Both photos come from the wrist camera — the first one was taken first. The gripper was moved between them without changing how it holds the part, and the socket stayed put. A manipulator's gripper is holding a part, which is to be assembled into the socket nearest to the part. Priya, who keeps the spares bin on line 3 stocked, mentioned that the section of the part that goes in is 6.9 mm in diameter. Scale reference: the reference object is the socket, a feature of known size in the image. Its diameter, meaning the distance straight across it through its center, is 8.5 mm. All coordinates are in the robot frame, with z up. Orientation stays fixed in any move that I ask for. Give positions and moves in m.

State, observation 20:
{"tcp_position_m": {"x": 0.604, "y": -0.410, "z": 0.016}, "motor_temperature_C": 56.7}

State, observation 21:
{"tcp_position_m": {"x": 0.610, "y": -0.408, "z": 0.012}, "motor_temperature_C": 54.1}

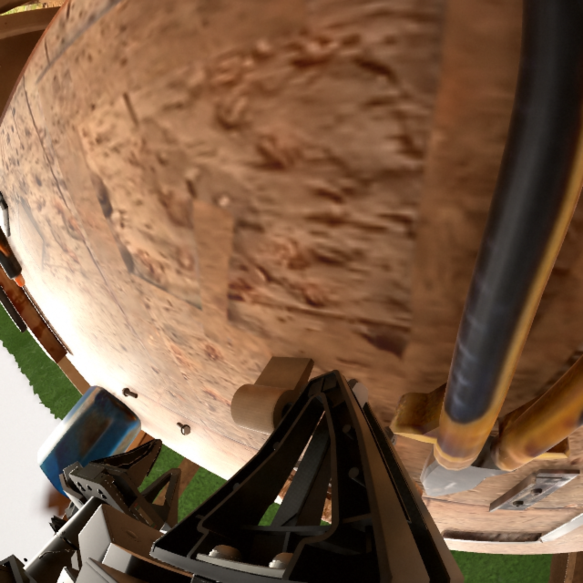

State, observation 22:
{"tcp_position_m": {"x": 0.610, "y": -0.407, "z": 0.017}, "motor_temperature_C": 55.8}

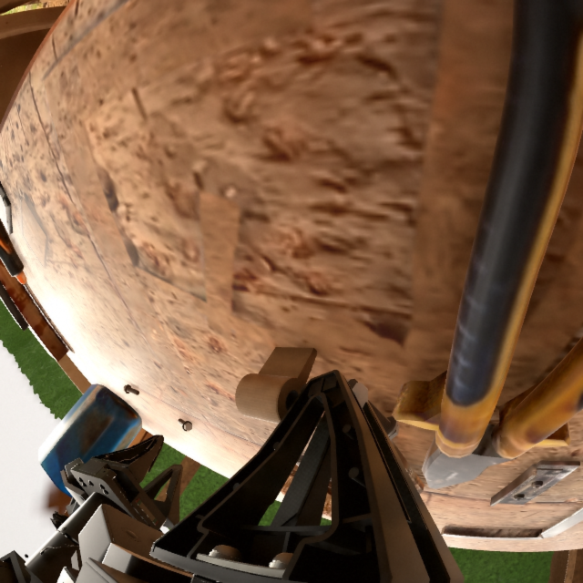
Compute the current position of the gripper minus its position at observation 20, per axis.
{"x": 0.006, "y": 0.003, "z": 0.001}
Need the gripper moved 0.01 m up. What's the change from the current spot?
{"x": 0.000, "y": 0.000, "z": 0.010}
